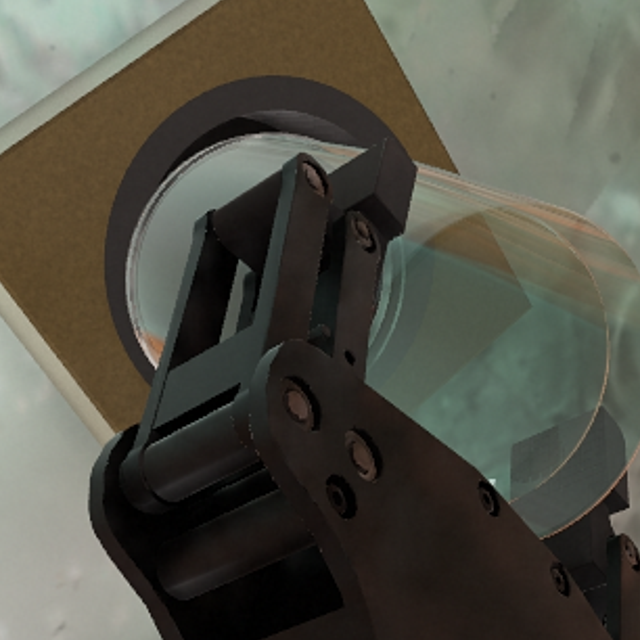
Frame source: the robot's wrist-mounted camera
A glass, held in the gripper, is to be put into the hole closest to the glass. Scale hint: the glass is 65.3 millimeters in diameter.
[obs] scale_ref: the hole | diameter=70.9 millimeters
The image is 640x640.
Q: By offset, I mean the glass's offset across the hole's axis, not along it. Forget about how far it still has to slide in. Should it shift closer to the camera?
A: No

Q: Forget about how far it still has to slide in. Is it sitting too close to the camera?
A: Yes

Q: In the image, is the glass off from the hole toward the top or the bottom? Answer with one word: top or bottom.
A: bottom

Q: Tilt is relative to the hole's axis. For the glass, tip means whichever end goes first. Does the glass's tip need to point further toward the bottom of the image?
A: Yes

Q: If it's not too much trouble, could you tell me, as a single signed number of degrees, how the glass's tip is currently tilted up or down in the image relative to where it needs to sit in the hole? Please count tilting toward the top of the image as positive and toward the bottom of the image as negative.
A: +4°

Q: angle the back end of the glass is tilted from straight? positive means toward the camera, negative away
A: +4°
